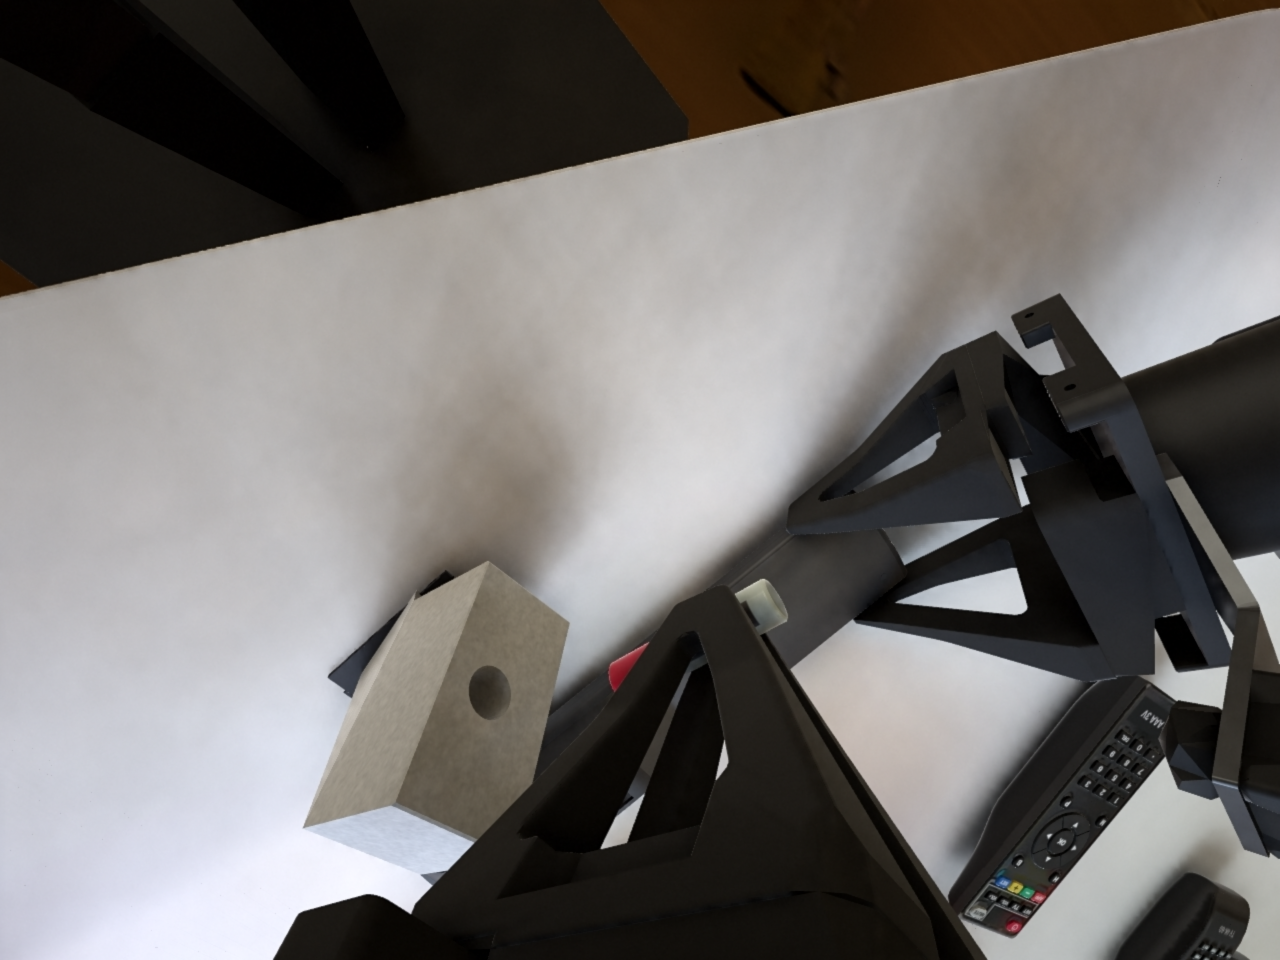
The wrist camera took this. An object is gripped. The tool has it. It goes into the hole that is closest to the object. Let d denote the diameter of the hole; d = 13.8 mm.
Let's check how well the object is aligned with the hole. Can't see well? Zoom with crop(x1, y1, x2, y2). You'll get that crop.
crop(420, 570, 720, 870)
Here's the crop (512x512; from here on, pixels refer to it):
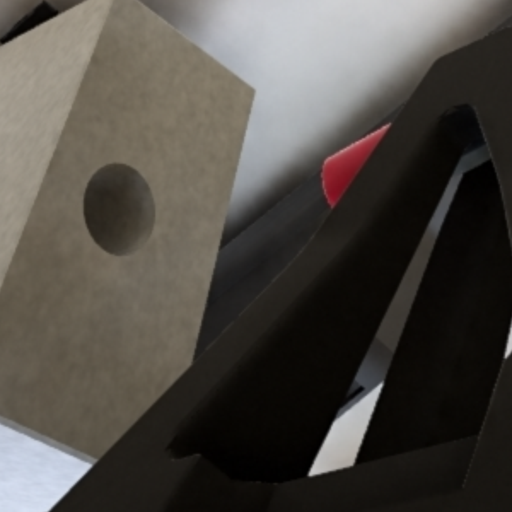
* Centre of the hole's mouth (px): [120, 208]

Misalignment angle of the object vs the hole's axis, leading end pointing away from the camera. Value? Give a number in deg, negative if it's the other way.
-10

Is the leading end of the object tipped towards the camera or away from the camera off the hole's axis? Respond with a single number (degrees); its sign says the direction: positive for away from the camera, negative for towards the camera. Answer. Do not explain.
-10
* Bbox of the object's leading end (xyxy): [313, 163, 357, 231]

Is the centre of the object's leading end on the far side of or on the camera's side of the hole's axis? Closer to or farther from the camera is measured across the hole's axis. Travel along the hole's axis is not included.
Far side
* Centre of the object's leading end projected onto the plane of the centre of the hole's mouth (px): [168, 251]
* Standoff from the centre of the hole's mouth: 34.9 mm

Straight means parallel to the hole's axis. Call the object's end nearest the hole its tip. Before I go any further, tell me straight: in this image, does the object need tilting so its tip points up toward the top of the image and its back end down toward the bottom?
Yes

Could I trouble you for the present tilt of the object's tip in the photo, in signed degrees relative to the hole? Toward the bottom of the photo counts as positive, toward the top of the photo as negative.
+9°

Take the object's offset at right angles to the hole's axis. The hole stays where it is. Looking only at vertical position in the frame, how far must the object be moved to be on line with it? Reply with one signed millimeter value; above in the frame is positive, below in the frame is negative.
+8.4 mm

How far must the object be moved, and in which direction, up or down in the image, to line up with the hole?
8.4 mm up
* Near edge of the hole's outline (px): [84, 219]
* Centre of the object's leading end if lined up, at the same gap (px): [286, 147]
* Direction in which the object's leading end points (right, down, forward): [-0.80, 0.53, 0.28]
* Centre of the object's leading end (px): [336, 197]
